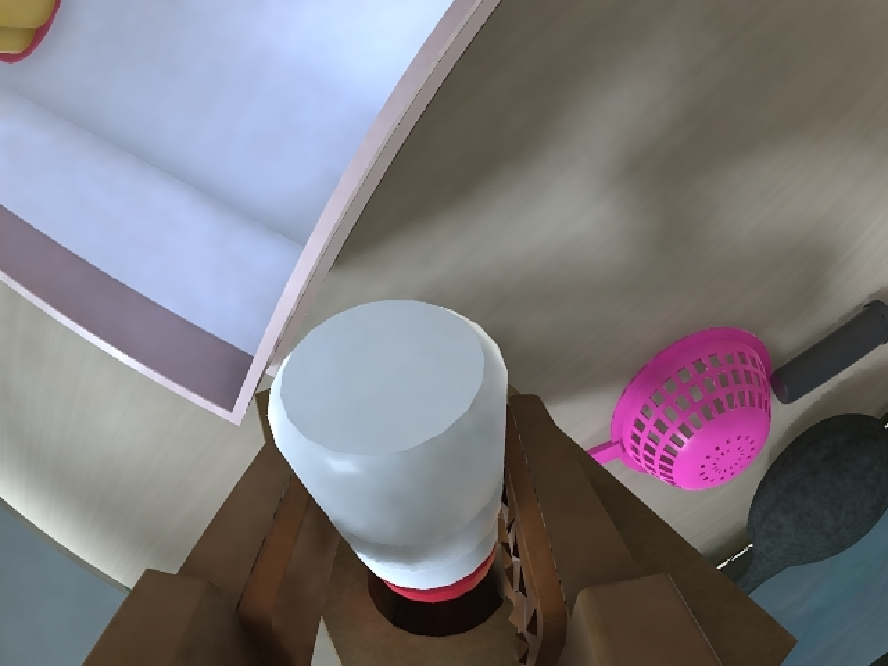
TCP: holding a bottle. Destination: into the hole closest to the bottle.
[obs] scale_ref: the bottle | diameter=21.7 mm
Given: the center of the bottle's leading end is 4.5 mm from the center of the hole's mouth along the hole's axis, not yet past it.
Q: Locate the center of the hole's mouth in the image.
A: (438, 571)
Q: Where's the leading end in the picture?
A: (433, 543)
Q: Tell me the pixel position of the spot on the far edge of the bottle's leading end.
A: (421, 490)
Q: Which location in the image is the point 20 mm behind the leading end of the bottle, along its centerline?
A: (416, 492)
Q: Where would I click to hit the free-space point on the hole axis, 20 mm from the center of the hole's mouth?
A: (424, 504)
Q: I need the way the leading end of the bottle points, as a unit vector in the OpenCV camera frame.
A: [0.09, 0.73, 0.68]
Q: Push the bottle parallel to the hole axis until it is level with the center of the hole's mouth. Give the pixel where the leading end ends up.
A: (435, 556)
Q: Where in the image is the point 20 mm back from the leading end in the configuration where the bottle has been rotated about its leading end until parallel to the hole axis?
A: (417, 466)
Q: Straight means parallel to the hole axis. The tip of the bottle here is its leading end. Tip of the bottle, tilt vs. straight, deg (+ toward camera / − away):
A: -12°
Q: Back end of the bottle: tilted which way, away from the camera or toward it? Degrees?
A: Toward the camera, 12°
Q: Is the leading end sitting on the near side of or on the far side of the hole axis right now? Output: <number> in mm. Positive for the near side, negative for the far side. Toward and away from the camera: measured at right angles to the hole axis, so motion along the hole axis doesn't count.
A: -3
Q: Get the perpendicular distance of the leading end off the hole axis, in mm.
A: 3
